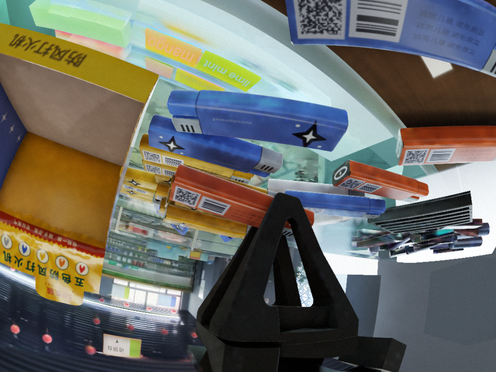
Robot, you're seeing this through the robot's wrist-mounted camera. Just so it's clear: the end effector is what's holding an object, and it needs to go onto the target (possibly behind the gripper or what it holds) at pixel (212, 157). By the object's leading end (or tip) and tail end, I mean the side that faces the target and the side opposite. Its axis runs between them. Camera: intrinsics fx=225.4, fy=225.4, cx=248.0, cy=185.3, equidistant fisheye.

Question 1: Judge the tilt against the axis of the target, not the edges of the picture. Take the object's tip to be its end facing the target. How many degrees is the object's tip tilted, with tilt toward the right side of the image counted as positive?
2°
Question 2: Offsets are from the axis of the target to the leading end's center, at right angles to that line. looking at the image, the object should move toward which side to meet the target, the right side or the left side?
the left side
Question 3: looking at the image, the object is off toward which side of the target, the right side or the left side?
the right side
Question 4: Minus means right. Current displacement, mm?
-23 mm
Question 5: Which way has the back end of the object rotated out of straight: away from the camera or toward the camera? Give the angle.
Toward the camera, 14°
